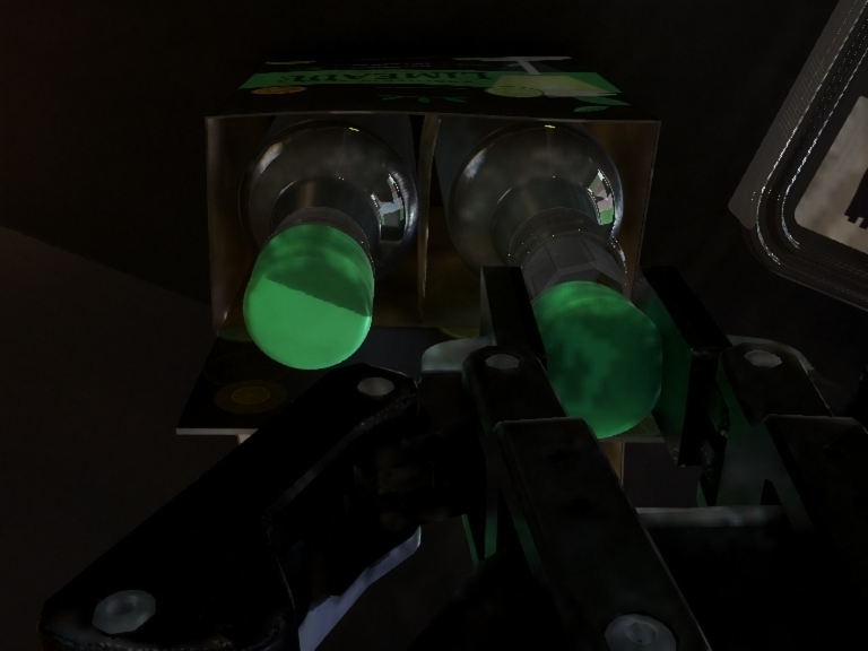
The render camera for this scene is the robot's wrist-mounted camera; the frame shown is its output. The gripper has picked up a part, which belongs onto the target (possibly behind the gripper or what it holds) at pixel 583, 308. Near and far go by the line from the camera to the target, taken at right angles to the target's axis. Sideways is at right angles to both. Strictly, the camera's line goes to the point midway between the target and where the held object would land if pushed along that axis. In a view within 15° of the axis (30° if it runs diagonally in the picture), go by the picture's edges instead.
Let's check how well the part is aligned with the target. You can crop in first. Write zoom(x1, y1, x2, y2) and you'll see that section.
zoom(380, 170, 660, 450)
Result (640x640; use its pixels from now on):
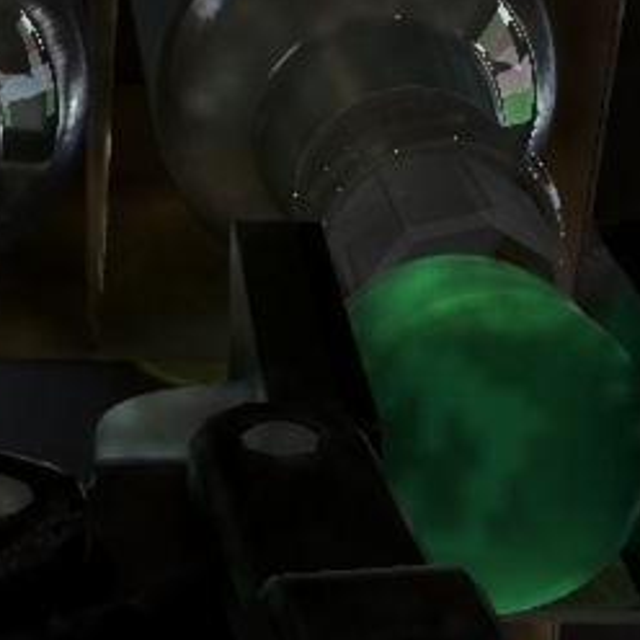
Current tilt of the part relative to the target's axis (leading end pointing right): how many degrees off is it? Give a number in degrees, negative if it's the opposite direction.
-5
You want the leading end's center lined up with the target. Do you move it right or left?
right
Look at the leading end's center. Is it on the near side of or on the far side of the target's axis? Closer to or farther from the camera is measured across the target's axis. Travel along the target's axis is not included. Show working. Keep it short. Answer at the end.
Leading end at (449, 400), target at (466, 317)
Gap along the axis ≈ 9.9 mm
Pushed straight on, it lands at (428, 351)
Its miss has a component of 15.7 px to the far side
Scale that way ≈ 10.14 px/mm
Offset = 15.7 / 10.14 = 1.5 mm
So: far side
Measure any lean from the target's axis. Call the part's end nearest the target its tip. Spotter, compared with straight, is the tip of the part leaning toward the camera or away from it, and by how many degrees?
Away from the camera, 10°
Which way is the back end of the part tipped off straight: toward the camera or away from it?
The back end is tipped toward the camera.
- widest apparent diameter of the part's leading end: 302 px
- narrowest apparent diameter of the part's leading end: 284 px
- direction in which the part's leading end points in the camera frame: [-0.04, -0.23, 0.97]
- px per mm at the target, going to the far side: 10.2
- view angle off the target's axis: 26°
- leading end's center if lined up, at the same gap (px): (489, 364)
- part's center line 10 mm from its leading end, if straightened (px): (473, 454)
